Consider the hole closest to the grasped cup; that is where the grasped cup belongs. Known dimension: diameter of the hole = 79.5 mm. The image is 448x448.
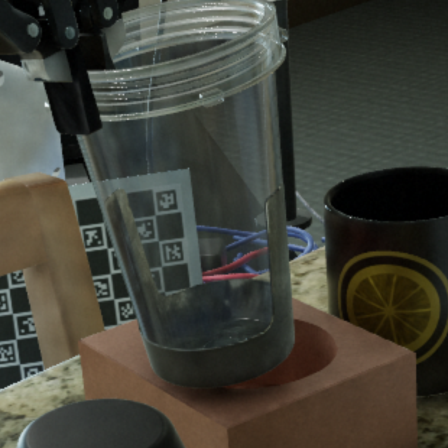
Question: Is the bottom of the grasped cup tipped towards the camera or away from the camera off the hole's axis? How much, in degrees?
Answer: Away, 2°
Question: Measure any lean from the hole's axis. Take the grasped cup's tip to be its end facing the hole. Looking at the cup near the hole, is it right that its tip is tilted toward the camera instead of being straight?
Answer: No
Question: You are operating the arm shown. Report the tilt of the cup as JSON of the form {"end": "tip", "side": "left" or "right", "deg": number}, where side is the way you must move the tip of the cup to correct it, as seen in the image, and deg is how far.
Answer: {"end": "tip", "side": "left", "deg": 6}
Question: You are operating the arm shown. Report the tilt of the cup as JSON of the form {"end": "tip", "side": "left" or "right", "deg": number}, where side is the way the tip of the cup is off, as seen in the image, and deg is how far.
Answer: {"end": "tip", "side": "right", "deg": 6}
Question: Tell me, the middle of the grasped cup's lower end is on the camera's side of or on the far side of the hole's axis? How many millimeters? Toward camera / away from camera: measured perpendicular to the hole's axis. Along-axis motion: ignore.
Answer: Camera's side, 14.5 mm
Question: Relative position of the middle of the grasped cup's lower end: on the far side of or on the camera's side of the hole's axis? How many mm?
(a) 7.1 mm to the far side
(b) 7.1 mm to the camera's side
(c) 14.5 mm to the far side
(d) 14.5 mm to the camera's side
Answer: d
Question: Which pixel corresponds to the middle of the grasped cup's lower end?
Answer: (222, 354)
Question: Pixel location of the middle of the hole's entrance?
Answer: (252, 350)
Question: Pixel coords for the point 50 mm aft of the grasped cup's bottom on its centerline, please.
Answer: (204, 260)
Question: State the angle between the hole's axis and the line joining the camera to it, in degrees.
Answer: 64°
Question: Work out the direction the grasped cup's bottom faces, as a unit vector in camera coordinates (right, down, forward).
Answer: [0.24, 0.86, 0.45]
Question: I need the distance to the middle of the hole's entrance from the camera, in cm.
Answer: 74.6 cm
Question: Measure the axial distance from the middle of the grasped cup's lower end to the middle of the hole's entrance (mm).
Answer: 6.2 mm
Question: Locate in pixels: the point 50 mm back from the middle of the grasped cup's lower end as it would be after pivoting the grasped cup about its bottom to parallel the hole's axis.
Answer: (215, 257)
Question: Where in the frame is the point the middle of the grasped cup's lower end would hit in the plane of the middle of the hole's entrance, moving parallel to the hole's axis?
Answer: (223, 366)
